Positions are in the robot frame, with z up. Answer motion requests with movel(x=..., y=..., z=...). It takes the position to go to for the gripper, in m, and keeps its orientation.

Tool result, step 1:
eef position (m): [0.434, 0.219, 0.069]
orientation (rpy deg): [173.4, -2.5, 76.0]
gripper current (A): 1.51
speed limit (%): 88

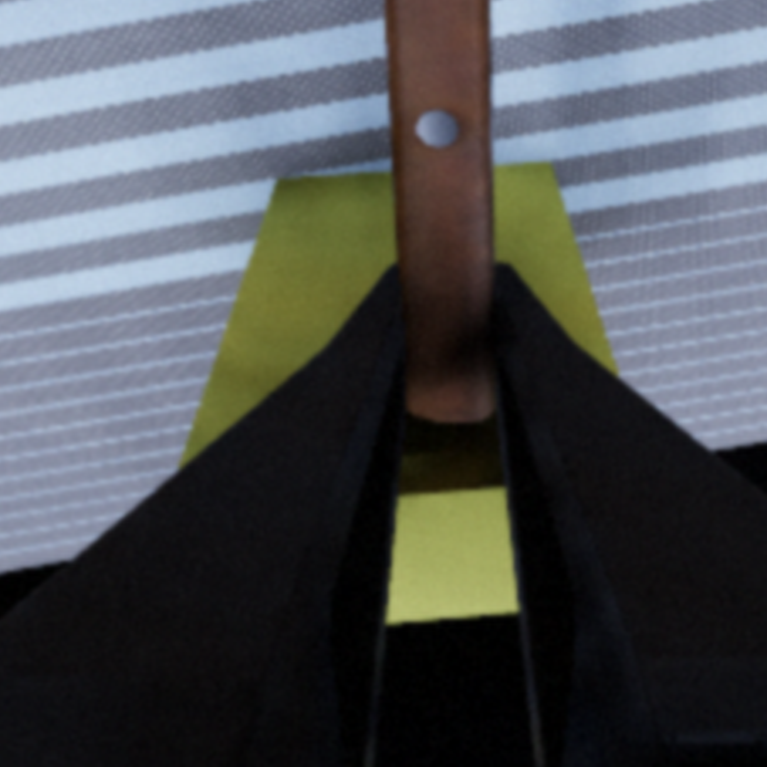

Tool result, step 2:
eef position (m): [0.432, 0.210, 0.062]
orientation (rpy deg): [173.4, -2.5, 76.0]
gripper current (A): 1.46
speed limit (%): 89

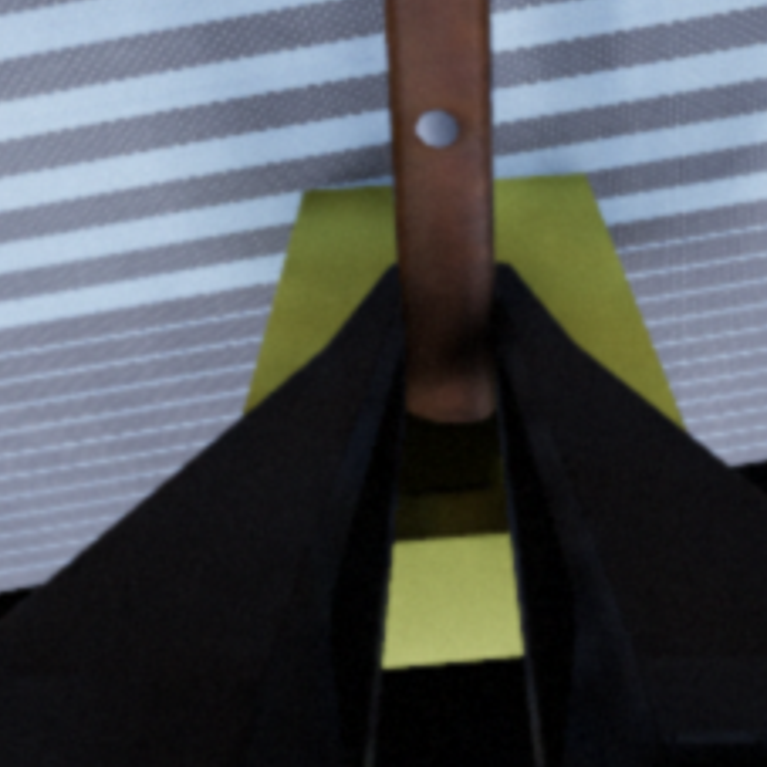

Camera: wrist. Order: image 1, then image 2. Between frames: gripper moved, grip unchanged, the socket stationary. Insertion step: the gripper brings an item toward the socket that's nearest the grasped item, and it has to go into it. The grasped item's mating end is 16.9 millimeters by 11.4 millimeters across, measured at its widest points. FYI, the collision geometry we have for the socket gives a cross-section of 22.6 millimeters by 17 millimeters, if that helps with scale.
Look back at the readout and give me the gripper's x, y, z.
[0.432, 0.210, 0.062]

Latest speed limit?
89%

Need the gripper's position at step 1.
[0.434, 0.219, 0.069]
